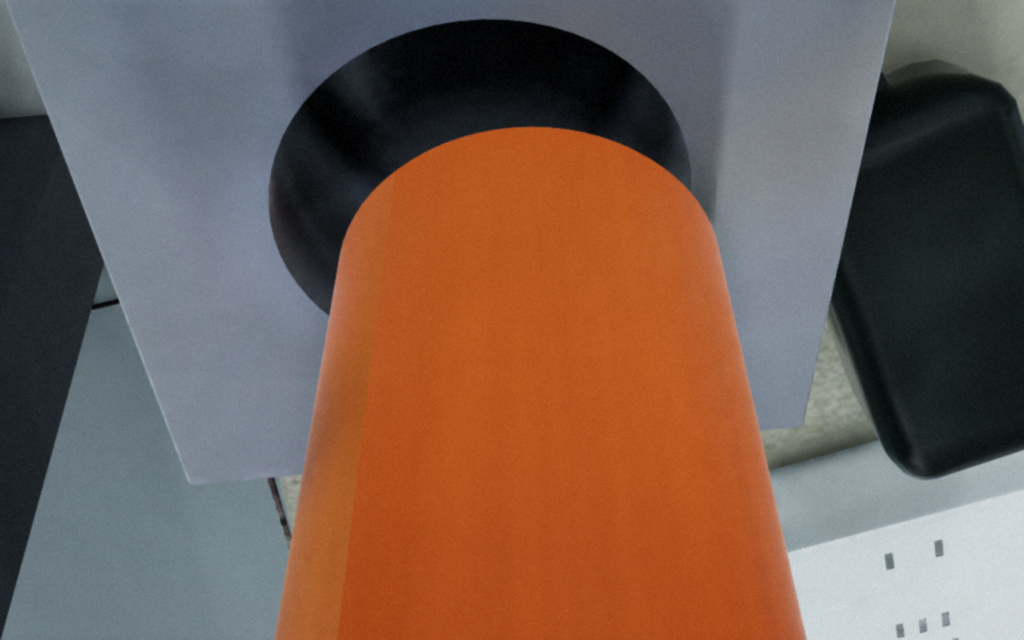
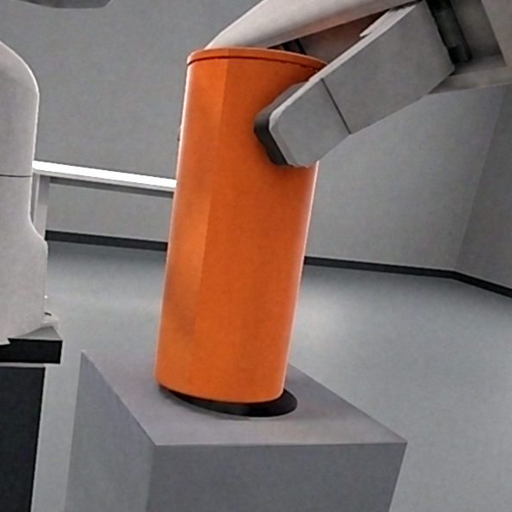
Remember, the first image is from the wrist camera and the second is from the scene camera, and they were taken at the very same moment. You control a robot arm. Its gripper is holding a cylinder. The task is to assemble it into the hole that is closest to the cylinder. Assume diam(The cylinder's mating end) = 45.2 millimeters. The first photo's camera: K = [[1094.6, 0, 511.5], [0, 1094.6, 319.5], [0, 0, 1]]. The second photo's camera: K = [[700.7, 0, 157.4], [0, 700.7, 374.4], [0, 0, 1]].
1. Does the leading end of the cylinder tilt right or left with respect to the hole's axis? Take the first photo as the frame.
right
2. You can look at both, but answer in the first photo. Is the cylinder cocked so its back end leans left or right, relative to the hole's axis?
left
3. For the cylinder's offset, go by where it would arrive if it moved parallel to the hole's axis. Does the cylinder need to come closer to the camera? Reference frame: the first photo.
Yes.
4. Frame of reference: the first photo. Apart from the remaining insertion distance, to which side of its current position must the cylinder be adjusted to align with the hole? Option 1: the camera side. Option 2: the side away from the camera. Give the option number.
1
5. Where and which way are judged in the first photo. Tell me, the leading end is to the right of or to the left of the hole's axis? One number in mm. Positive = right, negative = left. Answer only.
4.1
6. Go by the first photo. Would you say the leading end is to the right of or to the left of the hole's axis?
right
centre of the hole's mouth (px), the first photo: (482, 210)
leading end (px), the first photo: (529, 283)
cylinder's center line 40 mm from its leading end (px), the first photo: (536, 567)
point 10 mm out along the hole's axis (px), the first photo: (490, 265)
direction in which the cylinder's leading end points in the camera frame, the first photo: [-0.01, -0.68, 0.73]
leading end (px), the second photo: (217, 384)
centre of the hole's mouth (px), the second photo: (230, 391)
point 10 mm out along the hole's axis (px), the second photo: (235, 365)
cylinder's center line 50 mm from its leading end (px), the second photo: (236, 240)
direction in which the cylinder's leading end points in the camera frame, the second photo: [-0.11, 0.97, 0.23]
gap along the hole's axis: 4.6 mm
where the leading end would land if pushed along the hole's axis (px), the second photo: (215, 396)
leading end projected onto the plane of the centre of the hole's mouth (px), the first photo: (525, 259)
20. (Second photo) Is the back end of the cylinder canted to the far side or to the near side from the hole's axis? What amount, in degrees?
far side, 5°
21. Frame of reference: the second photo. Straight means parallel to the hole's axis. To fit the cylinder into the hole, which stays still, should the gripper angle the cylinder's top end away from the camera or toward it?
Angle the top end 5 degrees toward the camera.
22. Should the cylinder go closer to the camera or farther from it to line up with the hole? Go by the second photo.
Farther
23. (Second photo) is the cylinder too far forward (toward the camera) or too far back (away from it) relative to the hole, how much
too far forward, 8.0 mm
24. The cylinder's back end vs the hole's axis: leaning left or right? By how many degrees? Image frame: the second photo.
left, 3°
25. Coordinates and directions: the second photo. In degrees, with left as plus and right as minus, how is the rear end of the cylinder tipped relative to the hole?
+3°
